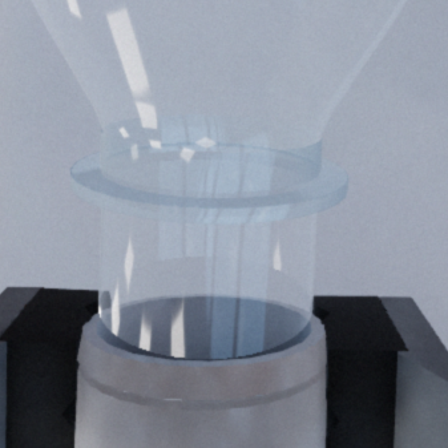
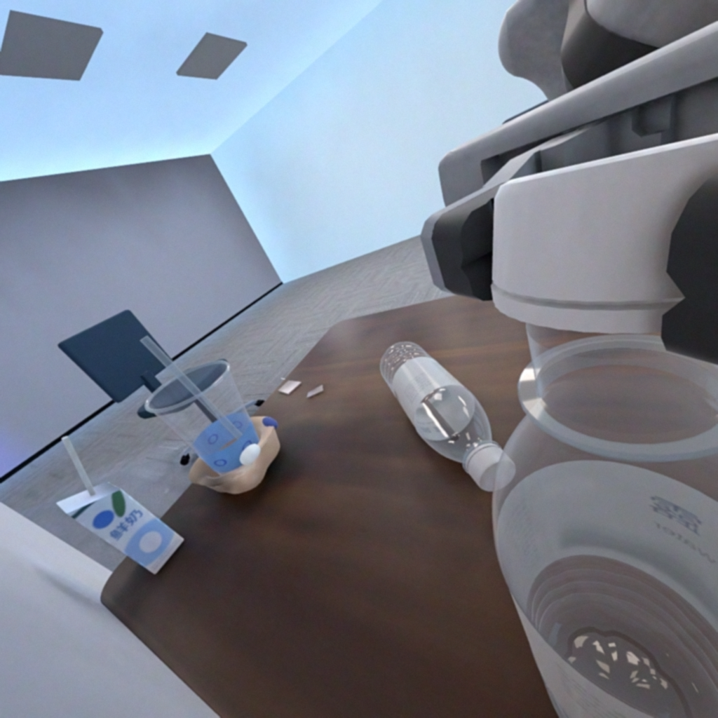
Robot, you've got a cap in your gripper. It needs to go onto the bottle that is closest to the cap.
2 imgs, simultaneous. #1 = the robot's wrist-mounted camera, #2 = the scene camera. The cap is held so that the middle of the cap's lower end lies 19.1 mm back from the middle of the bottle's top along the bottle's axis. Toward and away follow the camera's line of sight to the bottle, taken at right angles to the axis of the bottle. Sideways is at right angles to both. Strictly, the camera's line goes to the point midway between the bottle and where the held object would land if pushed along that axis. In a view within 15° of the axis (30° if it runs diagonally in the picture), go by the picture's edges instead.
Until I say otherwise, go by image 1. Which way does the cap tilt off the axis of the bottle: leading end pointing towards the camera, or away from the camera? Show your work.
Leading end at (205, 322)
10 mm back along its center line: (203, 406)
If it were straight, that would be at (202, 397)
The difference has a component of 11.4 px towards the camera
At about 5.19 px/mm, that's 11.4 / 5.19 = 2.2 mm
Its back end leans asin(2.2 / 10) = 13° that way, so its leading end points away from the camera
Answer: away
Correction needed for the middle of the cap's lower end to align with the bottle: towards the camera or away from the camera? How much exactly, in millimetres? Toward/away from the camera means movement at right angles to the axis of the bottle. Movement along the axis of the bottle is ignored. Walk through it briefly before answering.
Image 1: leading end at (205, 322), bottle at (211, 182)
Image 2: leading end at (601, 294), bottle at (617, 380)
Let g be the gap along the axis, d the offset away from image 1's camera, and s the offset to the right in image 1
s ≈ -0.1 mm
In image 1 it looks 17.7 mm out along the axis: 0.97 g - 0.26 d = 17.7
In image 2 it looks -1.8 mm across the axis (right is positive): -0.64 d + 0.77 s = -1.8
Solving: g = 19.0 mm, d = 2.7 mm
Answer: 2.7 mm towards
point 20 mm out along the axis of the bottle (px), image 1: (205, 340)
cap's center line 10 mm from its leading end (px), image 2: (612, 225)
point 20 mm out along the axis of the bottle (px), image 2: (616, 281)
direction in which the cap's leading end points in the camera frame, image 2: [0.19, 0.88, 0.43]
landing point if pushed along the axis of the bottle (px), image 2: (604, 386)
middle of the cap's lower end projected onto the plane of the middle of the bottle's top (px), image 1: (210, 177)
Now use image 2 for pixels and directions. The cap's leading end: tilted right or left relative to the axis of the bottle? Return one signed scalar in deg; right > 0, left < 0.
-8
